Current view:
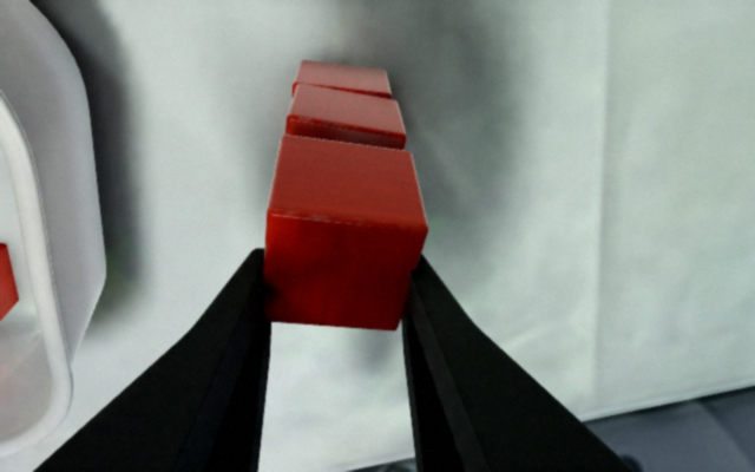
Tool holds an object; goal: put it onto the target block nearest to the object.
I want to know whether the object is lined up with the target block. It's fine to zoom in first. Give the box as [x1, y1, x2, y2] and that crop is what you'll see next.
[200, 20, 480, 300]
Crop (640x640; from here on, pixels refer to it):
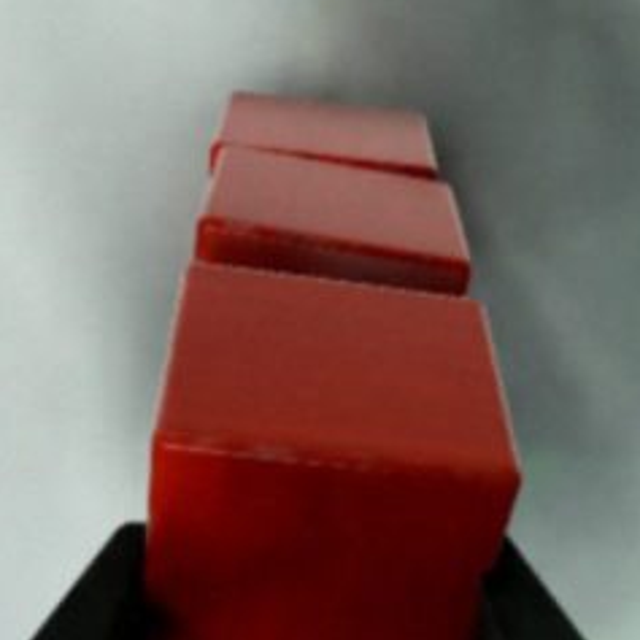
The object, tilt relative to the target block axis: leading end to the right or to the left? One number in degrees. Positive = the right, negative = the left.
-1.1
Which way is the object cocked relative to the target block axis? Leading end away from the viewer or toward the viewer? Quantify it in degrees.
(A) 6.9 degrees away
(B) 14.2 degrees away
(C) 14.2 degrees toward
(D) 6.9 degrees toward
D
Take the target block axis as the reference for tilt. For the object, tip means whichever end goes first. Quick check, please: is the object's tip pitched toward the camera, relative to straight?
Yes
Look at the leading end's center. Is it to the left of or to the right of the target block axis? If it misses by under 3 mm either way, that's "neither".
neither
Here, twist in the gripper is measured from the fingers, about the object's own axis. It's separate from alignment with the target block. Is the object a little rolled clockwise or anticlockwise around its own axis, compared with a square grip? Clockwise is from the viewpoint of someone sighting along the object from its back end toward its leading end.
clockwise
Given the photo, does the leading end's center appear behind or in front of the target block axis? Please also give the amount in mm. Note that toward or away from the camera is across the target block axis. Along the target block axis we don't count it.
0.1 mm in front
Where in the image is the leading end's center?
(318,401)
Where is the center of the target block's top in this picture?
(317,366)
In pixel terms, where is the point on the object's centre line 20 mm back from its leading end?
(318,516)
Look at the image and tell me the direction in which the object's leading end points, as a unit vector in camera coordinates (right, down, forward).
[-0.06, -0.63, 0.77]
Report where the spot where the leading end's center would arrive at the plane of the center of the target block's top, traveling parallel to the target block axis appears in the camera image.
(319,366)
